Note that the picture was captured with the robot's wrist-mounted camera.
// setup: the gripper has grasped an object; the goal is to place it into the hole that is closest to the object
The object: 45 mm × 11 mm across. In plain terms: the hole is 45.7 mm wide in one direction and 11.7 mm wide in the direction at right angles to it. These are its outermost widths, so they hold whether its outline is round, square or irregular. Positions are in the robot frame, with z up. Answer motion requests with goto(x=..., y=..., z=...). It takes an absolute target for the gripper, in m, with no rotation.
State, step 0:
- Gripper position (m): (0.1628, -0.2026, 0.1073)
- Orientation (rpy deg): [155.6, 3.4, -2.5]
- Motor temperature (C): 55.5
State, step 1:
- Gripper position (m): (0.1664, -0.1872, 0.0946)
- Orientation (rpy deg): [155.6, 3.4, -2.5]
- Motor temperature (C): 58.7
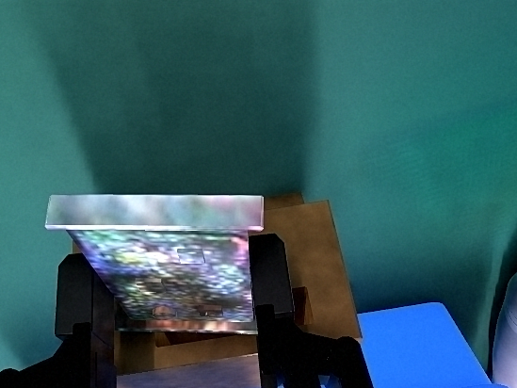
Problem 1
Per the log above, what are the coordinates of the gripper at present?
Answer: (0.1664, -0.1872, 0.0946)
